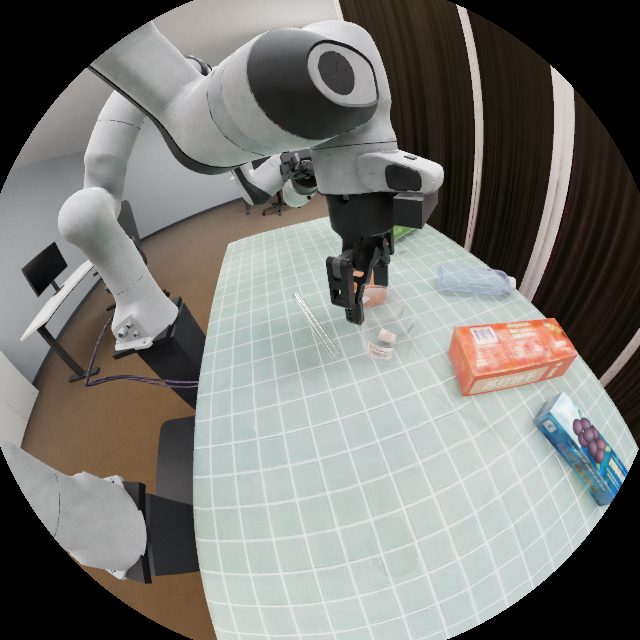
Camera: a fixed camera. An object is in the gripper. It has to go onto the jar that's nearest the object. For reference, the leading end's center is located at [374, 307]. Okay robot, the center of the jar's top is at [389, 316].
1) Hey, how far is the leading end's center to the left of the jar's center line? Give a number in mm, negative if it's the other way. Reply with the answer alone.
+21
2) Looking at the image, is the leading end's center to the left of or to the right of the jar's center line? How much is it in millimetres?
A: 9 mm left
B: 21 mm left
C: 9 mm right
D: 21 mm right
B
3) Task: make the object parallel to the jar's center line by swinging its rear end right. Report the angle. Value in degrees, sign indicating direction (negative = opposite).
0
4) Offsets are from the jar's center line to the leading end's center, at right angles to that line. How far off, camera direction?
6 mm too far from the camera.
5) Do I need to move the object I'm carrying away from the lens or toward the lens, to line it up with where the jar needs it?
I need to move it toward the lens.
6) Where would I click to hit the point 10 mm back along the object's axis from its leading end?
[374, 302]
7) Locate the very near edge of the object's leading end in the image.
[373, 328]
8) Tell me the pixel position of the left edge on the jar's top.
[363, 315]
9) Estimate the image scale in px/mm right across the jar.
0.7
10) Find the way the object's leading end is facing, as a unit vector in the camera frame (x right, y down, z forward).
[0.16, 0.71, 0.68]
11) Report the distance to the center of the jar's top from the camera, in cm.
34.5 cm
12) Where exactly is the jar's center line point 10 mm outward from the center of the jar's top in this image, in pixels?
[389, 311]
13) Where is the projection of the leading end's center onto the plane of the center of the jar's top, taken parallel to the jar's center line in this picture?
[374, 313]
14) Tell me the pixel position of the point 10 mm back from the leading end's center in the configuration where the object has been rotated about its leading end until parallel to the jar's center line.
[374, 302]
